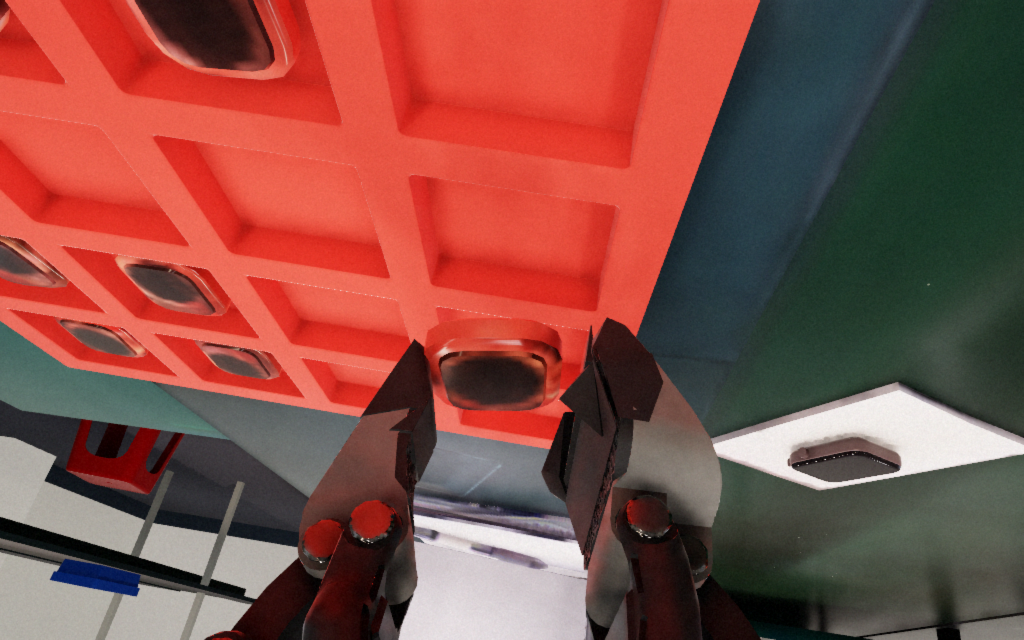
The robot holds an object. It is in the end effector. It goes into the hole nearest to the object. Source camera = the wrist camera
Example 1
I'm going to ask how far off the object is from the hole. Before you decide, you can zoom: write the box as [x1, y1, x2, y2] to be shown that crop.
[320, 80, 750, 510]
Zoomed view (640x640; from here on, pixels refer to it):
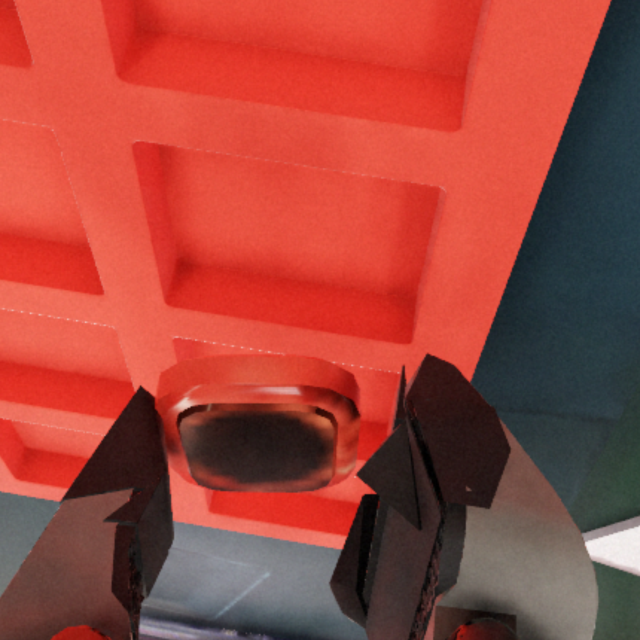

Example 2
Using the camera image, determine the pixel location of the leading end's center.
(261, 403)

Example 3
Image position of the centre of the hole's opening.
(287, 256)

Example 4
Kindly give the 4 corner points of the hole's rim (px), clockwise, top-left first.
(131, 140), (457, 188), (410, 346), (158, 307)

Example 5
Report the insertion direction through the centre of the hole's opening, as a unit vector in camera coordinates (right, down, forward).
[0.16, -0.87, 0.47]

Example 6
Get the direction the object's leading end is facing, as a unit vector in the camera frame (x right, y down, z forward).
[0.02, -0.86, 0.51]

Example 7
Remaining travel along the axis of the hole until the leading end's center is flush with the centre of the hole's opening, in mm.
30.0 mm

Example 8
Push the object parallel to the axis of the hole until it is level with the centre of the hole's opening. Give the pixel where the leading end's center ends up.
(289, 258)

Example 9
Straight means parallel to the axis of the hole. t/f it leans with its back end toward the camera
true

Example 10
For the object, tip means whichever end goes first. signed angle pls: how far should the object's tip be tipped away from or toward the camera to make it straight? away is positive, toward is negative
-3°

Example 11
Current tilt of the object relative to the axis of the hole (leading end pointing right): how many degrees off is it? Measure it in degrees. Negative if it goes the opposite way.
-8

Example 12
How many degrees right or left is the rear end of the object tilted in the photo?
8° right.

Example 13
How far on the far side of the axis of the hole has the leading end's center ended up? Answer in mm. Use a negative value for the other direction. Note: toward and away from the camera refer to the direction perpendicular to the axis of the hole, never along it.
+0.7

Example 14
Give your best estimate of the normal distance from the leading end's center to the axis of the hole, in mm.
0.9 mm
